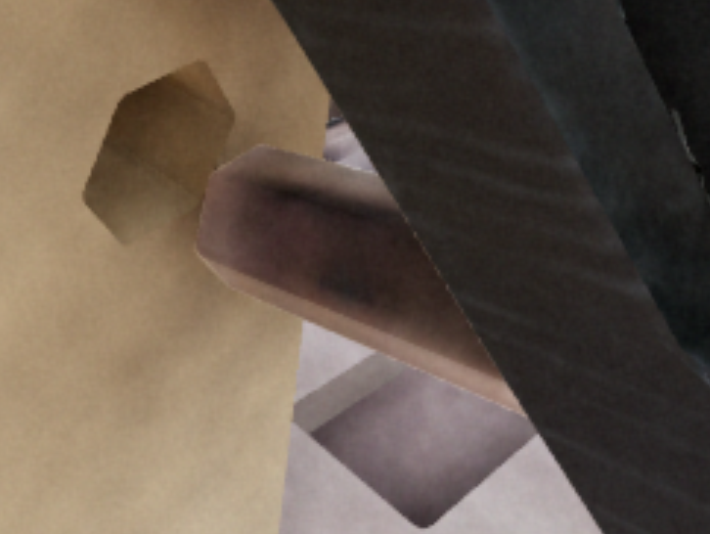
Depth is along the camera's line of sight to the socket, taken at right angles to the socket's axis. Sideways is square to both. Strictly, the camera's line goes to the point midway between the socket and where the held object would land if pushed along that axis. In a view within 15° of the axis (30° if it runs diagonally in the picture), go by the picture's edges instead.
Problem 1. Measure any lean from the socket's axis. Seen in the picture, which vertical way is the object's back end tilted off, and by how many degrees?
Up, 12°
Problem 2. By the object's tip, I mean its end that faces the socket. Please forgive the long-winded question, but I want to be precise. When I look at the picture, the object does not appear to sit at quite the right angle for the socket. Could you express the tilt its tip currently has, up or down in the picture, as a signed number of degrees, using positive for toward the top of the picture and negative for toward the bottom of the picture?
-12°
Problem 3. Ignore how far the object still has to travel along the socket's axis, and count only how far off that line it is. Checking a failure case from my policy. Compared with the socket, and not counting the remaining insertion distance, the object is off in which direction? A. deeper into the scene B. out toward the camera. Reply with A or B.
A
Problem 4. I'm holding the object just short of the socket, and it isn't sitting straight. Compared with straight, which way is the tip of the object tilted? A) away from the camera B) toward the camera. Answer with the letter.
A
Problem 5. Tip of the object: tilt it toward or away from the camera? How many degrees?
Toward, 9°
